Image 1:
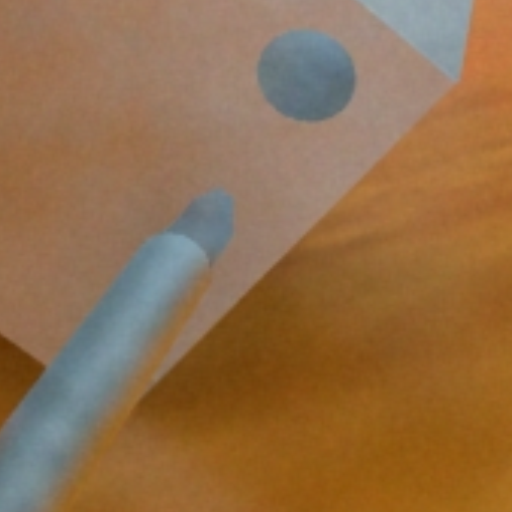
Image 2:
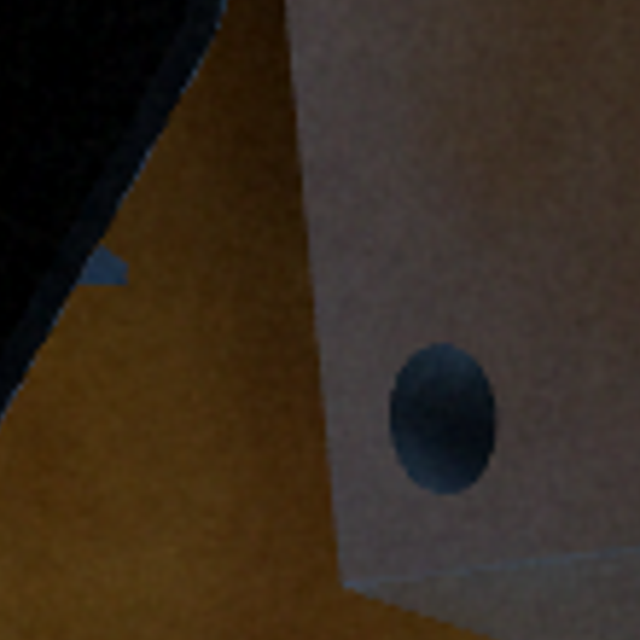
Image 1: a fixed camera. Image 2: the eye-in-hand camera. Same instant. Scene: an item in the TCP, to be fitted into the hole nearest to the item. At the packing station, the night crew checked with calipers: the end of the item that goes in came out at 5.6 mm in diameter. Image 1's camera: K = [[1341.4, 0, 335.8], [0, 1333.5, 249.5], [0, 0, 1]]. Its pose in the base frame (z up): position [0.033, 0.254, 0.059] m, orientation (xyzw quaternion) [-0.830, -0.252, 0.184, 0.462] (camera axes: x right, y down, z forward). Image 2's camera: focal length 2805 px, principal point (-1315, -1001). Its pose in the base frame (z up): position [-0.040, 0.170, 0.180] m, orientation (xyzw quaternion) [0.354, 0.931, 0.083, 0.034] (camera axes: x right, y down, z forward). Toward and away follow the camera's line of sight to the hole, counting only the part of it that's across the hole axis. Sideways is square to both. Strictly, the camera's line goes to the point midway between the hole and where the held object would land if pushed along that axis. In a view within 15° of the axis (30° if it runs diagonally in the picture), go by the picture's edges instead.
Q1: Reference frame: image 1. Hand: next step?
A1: Swing the item's rear end 5° right and 4° away from the camera, pivoting on its leading end. Shift the item 2 mm right. Then push it straight in.
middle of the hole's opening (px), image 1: (306, 76)
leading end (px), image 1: (223, 196)
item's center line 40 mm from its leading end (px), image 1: (18, 491)
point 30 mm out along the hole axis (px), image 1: (241, 233)
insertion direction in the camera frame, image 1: [0.15, -0.51, 0.85]
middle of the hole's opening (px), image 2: (442, 418)
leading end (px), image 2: (121, 276)
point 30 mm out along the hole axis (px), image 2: (41, 276)
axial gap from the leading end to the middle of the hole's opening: 26 mm
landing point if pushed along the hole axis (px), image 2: (464, 397)
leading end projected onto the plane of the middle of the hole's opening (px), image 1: (281, 69)
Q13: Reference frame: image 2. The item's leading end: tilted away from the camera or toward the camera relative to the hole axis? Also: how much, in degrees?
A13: away, 6°
